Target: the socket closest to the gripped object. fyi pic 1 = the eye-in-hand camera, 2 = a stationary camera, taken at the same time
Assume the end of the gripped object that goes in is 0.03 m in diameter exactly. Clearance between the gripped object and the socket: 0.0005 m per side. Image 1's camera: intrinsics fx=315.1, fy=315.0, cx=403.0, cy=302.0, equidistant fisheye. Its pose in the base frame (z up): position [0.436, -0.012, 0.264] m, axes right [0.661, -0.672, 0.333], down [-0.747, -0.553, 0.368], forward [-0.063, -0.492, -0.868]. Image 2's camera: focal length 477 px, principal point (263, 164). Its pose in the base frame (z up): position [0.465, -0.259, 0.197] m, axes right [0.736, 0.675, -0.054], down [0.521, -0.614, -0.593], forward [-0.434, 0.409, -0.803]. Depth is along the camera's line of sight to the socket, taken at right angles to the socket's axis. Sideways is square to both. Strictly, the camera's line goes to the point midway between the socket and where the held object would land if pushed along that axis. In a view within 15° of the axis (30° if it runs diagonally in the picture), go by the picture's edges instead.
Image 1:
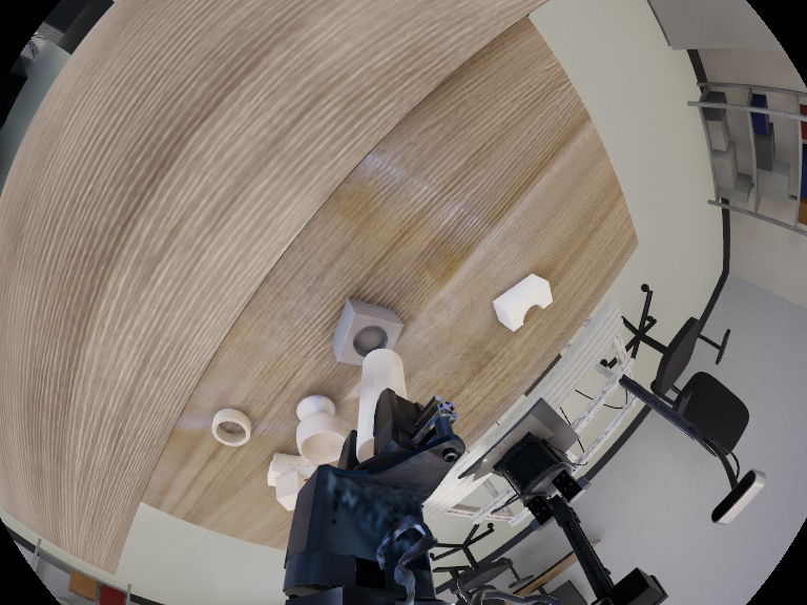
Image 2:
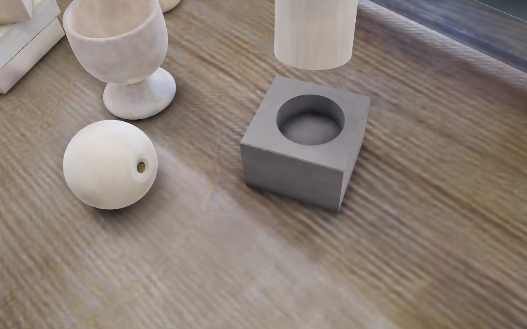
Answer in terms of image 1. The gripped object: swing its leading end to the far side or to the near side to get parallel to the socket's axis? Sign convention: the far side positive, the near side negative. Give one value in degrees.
-9

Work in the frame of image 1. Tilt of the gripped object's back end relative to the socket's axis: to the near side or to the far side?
Near side

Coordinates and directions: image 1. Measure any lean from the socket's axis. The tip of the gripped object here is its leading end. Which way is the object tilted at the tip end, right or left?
Right

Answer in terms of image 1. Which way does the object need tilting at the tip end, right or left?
Left

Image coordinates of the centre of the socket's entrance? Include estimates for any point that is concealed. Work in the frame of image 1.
(370, 341)

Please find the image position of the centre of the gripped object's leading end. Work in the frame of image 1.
(382, 365)

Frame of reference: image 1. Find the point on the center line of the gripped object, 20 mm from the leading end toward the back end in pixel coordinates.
(383, 380)

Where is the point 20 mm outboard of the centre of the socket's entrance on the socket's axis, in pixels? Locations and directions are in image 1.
(376, 353)

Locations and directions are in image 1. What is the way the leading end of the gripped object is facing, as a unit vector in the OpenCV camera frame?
[-0.07, -0.33, 0.94]

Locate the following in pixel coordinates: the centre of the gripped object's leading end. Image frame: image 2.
(312, 52)

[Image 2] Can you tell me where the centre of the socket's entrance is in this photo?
(310, 118)

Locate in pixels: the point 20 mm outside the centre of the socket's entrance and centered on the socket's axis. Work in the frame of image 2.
(311, 87)

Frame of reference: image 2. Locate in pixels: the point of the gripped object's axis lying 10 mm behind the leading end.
(314, 27)

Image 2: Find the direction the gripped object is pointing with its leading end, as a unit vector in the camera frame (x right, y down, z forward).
[0.00, 0.79, 0.62]

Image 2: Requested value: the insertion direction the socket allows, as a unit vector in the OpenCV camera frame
[0.05, 0.59, 0.80]

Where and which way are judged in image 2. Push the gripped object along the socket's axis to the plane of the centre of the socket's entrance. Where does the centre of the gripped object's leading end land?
(310, 118)

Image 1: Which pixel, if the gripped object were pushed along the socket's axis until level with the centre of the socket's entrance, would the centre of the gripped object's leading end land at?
(370, 342)

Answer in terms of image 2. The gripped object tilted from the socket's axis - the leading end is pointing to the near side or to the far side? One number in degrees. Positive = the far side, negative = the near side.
-16

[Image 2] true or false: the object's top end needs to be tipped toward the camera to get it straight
true
